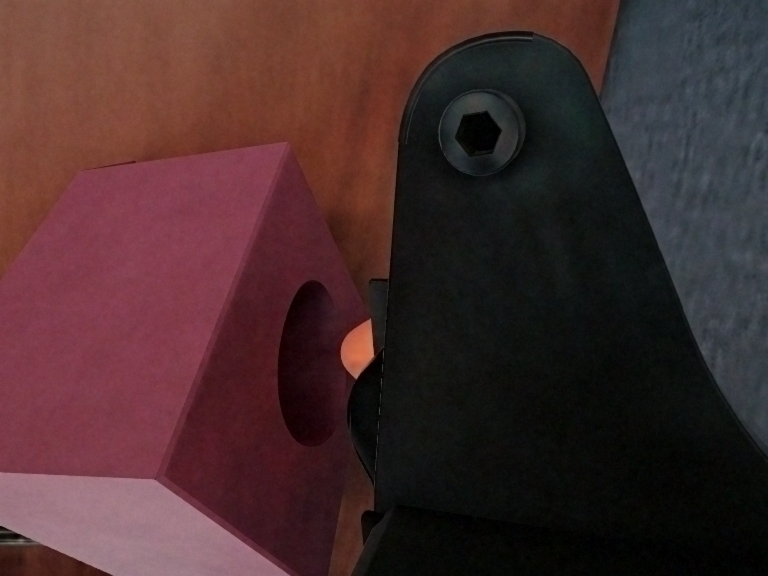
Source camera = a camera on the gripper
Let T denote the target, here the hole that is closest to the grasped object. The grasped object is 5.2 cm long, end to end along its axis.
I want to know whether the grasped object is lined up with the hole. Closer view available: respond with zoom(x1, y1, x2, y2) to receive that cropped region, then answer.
zoom(120, 226, 470, 576)
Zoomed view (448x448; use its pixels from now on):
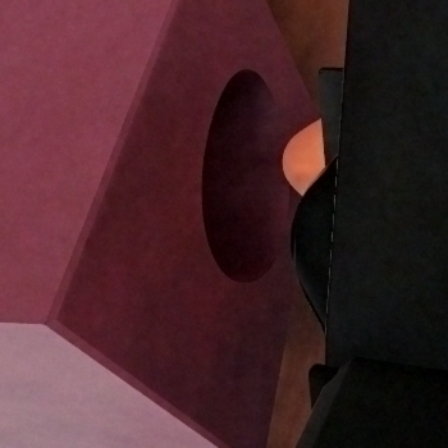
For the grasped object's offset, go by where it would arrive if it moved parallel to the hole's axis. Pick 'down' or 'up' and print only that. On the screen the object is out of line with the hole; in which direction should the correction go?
down
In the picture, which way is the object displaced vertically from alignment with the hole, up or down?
Up
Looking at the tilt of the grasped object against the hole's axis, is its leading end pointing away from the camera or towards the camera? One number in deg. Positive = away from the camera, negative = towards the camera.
5
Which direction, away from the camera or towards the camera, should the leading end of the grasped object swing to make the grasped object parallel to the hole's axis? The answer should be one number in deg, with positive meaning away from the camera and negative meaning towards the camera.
-5
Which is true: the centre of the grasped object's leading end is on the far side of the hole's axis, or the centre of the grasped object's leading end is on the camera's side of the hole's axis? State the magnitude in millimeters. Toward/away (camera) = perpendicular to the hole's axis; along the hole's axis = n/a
2 mm to the camera's side
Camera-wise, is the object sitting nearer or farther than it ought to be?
nearer
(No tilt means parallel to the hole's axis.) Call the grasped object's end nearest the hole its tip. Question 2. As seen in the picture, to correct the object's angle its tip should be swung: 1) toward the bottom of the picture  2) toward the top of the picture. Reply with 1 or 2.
1
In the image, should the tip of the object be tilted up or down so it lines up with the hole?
down
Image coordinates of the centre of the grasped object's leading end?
[286, 159]
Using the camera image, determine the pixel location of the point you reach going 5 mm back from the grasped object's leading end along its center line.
[314, 161]
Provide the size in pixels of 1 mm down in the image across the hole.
6.1
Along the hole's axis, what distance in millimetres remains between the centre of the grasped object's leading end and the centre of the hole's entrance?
7 mm
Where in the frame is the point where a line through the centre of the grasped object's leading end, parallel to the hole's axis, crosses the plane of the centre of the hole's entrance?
[247, 160]
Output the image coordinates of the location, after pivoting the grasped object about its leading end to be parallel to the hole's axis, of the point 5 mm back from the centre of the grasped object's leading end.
[315, 158]
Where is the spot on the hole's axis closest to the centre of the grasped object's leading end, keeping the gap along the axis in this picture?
[289, 177]
